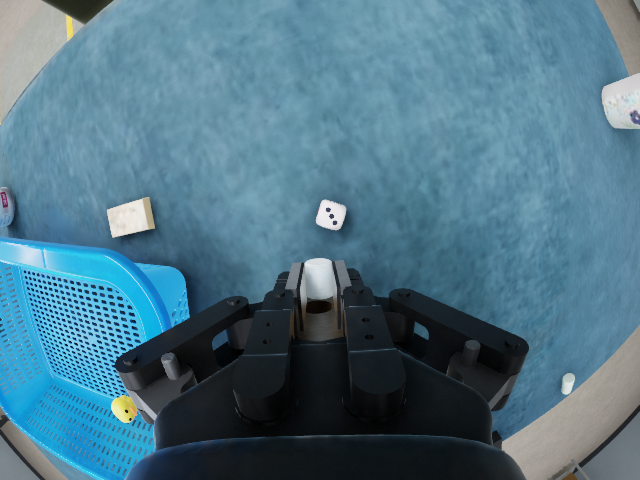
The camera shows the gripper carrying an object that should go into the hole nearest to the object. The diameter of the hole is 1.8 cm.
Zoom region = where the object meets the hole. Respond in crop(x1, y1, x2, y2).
crop(280, 240, 380, 340)
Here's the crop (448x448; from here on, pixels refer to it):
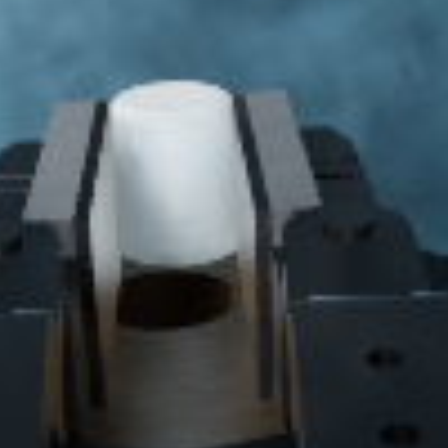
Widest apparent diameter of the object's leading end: 130 px
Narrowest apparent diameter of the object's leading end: 50 px
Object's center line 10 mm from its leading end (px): [174, 165]
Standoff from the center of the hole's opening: 0.9 cm
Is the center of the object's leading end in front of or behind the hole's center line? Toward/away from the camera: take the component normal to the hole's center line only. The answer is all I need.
In front
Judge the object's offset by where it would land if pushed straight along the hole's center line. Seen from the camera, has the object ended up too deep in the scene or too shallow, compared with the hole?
Too shallow
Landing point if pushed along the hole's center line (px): [181, 305]
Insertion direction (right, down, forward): [0.05, 0.98, 0.20]
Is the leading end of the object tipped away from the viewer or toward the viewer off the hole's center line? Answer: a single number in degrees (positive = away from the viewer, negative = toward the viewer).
1
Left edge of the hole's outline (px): [95, 302]
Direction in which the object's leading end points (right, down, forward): [0.04, 0.98, 0.21]
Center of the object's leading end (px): [178, 240]
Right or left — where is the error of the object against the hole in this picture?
Right
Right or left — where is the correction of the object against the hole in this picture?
Left
